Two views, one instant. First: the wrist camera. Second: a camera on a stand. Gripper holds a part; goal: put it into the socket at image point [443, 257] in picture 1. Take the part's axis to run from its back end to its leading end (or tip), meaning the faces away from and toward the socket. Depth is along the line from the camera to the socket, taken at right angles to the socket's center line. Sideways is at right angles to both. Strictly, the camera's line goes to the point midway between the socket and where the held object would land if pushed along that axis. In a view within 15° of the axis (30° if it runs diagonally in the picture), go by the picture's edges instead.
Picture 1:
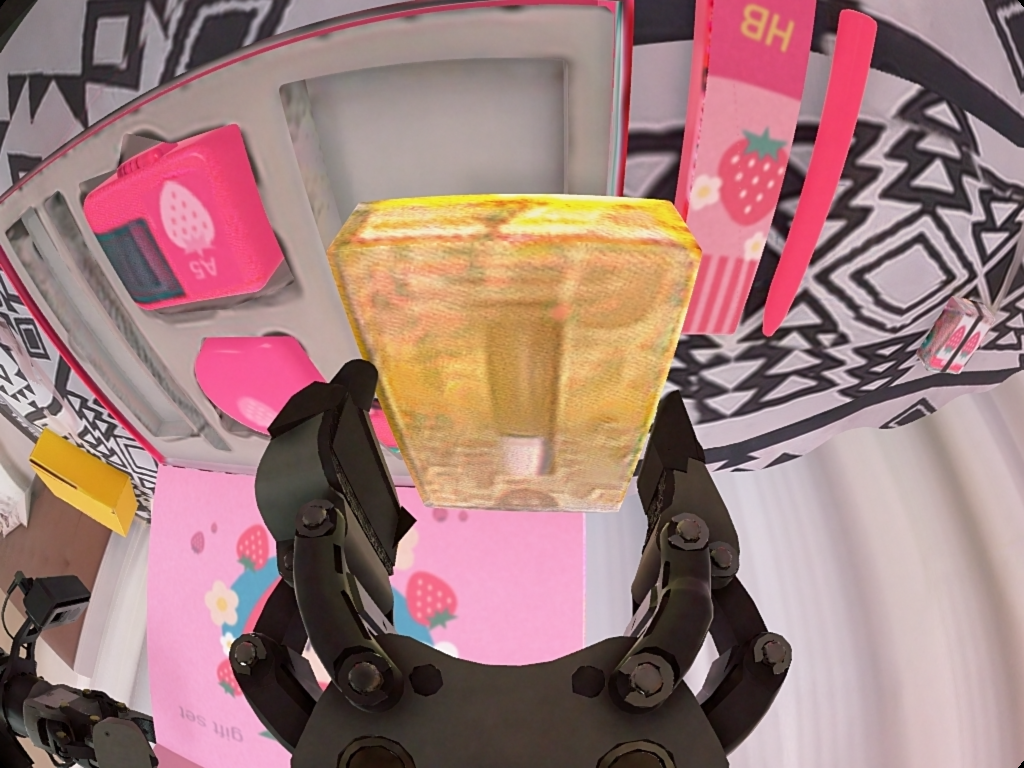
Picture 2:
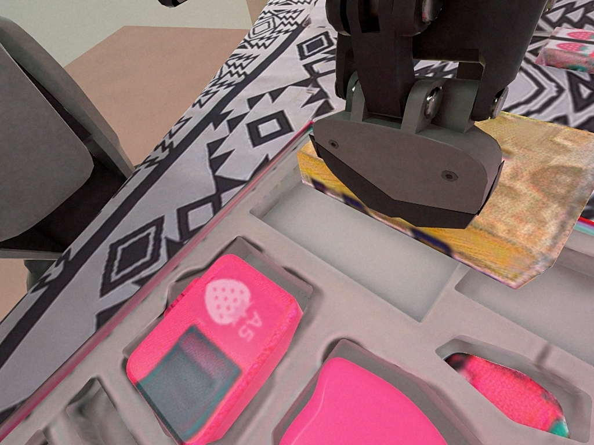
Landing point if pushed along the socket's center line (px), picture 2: (419, 205)
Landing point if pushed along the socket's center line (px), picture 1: (521, 319)

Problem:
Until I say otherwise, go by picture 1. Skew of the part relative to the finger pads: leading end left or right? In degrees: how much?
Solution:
0°
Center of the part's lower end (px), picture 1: (519, 369)

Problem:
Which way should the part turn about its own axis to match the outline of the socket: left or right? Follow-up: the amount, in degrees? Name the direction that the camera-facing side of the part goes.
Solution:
0°

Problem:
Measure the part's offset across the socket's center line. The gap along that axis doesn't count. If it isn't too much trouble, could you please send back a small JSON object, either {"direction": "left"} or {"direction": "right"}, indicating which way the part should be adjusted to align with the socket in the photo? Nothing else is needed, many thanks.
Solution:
{"direction": "left"}

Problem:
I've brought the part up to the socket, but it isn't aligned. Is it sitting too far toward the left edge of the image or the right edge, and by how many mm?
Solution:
The right edge, 29.5 mm
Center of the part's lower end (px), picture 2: (429, 179)
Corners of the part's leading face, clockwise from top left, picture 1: (355, 203), (674, 196), (612, 464), (433, 465)
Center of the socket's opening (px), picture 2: (360, 212)
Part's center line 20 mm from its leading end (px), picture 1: (519, 418)
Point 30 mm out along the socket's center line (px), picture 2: (362, 182)

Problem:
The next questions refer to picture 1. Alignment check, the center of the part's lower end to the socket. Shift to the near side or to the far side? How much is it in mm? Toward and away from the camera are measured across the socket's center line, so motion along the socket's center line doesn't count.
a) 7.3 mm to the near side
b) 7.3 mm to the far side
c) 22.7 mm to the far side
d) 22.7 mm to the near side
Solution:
d

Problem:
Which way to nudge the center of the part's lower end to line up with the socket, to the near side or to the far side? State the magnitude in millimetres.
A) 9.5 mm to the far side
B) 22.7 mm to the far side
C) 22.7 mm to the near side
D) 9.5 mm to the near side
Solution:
C
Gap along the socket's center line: 24.6 mm

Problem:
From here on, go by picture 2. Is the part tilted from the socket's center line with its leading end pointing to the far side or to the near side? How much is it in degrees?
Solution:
Near side, 1°

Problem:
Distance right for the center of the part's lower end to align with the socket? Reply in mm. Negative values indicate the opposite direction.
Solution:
-34.2

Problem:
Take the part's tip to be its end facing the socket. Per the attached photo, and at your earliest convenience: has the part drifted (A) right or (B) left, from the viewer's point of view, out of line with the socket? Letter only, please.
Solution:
A
